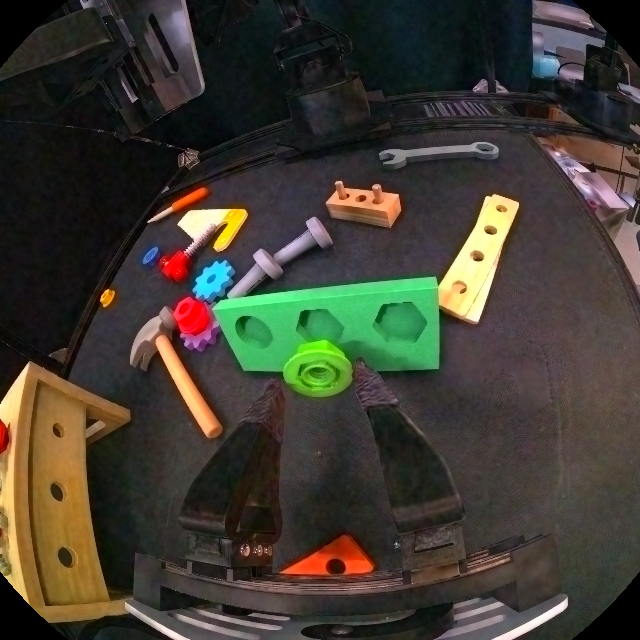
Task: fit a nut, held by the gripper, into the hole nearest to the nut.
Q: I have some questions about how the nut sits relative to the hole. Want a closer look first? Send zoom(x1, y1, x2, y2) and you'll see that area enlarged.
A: zoom(280, 280, 400, 400)
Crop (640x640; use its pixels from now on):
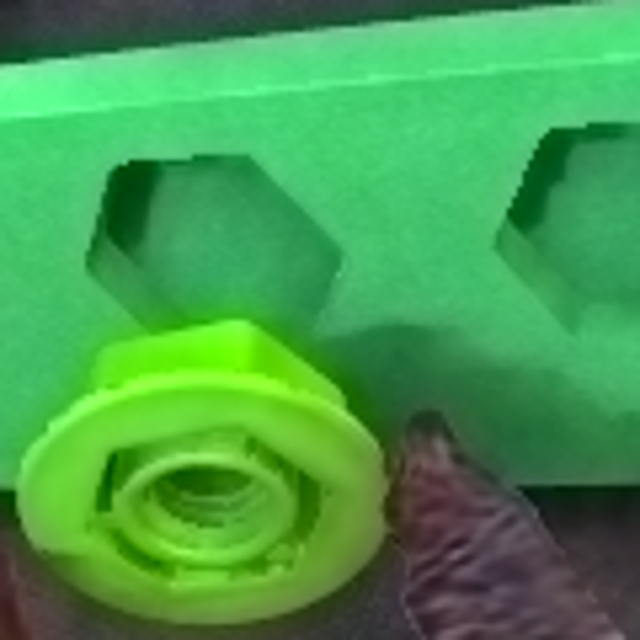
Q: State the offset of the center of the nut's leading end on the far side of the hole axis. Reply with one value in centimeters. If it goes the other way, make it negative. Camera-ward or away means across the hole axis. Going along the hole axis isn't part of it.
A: -0.57
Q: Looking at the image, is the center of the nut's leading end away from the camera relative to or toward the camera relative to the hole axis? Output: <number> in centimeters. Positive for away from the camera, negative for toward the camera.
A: -0.57
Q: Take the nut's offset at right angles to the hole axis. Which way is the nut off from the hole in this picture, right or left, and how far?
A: Right, 5.7 mm
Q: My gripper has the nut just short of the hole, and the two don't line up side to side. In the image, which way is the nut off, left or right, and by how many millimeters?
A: Right, 5.7 mm
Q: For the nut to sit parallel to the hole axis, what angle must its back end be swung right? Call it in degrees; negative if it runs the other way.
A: -14
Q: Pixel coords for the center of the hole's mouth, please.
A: (211, 263)
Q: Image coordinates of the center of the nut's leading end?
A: (206, 419)
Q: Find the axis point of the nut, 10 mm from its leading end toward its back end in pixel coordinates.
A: (205, 495)
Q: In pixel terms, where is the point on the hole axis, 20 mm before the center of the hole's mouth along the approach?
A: (162, 377)
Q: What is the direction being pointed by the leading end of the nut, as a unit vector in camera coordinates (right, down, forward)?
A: [0.01, -0.61, 0.80]
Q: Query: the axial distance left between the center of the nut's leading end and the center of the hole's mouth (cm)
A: 2.87 cm
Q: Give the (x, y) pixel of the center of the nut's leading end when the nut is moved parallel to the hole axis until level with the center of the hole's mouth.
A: (272, 245)
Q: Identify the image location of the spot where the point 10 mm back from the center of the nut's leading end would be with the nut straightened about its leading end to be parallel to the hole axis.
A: (179, 491)
